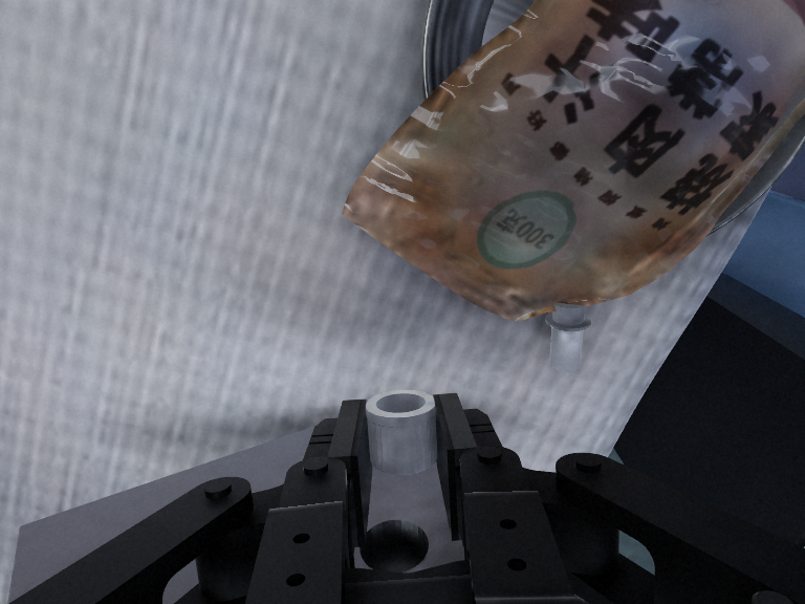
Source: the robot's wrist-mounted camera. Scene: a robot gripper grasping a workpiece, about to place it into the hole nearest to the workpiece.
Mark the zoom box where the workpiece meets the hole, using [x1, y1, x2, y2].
[270, 314, 560, 604]
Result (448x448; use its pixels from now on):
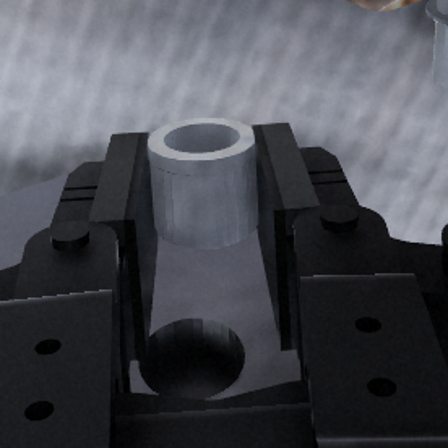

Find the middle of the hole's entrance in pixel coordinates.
(191, 357)

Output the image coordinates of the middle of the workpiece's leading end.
(206, 224)

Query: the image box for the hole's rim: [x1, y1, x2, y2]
[138, 318, 244, 400]

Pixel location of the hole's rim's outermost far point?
(189, 318)

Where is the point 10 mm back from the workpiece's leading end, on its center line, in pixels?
(203, 172)

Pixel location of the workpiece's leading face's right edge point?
(259, 220)

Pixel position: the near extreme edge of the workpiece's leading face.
(210, 251)

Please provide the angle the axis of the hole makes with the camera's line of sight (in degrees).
45

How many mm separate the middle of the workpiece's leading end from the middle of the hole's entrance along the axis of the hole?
27 mm

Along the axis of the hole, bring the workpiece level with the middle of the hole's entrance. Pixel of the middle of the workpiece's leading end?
(215, 341)

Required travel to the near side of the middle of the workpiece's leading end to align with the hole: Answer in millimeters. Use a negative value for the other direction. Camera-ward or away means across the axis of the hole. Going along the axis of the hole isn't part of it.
3

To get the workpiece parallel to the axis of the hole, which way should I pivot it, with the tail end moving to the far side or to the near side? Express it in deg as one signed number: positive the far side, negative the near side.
-9

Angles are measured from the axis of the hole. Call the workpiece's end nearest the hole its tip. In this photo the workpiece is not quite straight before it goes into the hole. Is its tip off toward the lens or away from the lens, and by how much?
Toward the lens, 9°

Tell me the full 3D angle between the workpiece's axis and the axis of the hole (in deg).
9
